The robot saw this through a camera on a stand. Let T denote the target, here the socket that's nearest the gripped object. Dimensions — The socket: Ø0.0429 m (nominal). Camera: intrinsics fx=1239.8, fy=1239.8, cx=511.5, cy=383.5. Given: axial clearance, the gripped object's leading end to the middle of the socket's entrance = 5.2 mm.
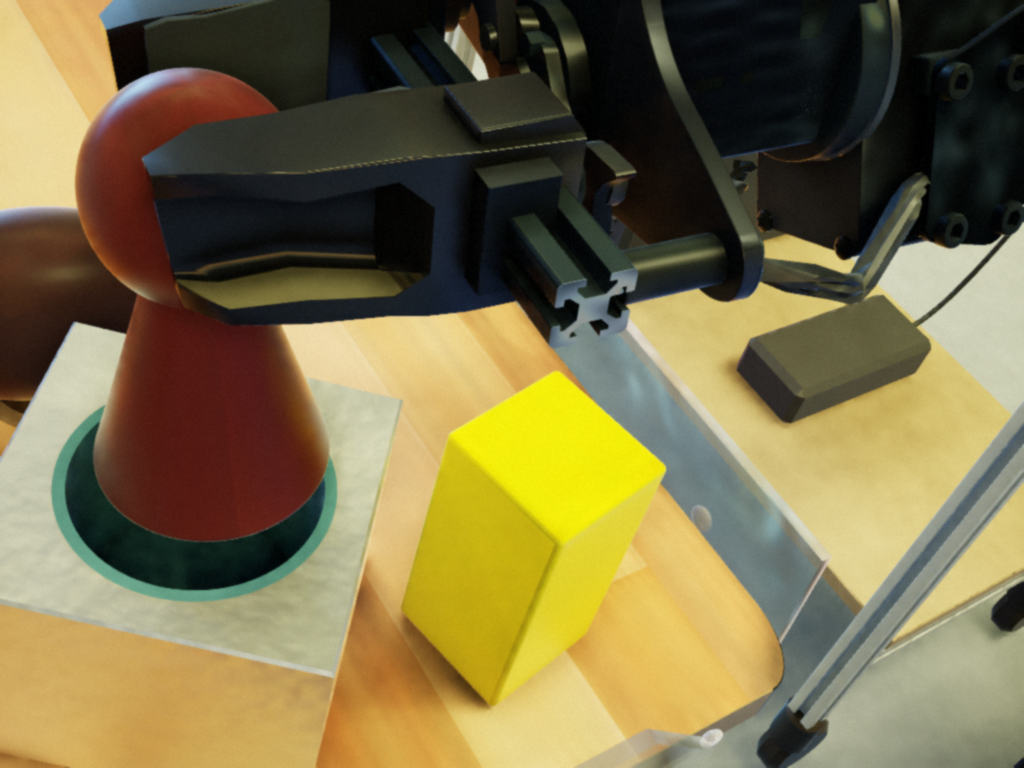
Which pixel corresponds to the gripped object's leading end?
(214, 450)
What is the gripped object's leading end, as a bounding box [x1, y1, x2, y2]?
[94, 367, 329, 544]
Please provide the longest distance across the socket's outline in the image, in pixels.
260 px
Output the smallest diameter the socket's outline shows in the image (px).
201 px
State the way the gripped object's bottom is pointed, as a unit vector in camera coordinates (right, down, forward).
[-0.13, 0.68, 0.72]
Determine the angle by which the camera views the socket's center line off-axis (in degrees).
37°
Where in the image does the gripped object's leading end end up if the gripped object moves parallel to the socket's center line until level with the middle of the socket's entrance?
(212, 469)
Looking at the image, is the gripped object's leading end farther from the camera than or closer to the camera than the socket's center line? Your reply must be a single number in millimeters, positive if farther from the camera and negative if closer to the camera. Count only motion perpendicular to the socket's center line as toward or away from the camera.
3.0
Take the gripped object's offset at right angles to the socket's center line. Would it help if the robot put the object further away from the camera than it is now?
No
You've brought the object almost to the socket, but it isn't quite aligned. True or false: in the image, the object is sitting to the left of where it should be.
False
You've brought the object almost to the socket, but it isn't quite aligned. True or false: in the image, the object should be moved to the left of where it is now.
True
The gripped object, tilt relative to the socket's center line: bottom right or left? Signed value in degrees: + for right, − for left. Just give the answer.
5
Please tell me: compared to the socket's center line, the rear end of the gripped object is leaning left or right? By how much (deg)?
left, 5°
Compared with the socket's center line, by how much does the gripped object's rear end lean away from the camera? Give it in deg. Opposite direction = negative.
1
